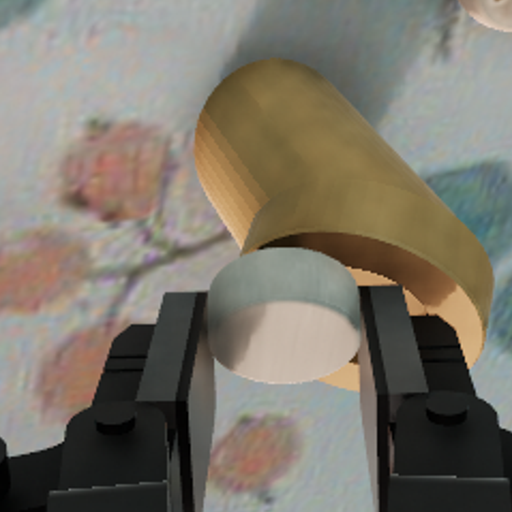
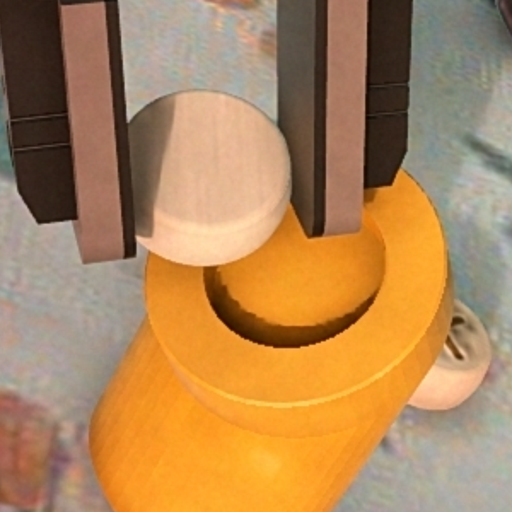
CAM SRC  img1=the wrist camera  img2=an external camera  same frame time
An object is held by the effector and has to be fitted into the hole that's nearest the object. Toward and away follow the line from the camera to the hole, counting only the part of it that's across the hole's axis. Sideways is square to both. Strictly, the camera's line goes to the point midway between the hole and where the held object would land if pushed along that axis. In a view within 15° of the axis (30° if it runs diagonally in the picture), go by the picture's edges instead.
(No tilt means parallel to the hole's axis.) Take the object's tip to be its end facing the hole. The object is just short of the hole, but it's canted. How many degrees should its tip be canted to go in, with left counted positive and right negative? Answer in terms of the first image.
-16°
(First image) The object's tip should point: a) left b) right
b
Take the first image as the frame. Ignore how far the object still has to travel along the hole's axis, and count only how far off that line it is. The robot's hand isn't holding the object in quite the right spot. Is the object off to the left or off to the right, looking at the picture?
It's off to the left.
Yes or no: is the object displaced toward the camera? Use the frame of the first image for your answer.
Yes
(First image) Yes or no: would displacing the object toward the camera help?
No
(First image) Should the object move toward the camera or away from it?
away
